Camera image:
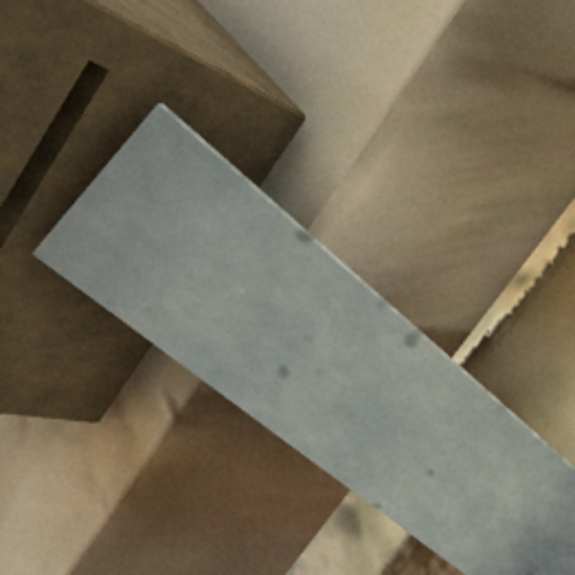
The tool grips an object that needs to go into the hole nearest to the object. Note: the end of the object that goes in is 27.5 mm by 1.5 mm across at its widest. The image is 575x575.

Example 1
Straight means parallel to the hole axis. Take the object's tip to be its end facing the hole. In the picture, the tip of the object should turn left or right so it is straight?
right

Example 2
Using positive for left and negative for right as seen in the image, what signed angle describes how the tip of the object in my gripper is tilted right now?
12°

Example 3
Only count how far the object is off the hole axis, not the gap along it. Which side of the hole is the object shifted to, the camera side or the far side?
The far side, 3.0 mm.

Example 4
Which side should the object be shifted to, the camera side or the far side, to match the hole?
The camera side, 3.0 mm.

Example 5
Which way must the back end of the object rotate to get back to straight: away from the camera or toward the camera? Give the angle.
Toward the camera, 34°

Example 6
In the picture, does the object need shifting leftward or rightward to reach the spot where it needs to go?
It needs shifting leftward.
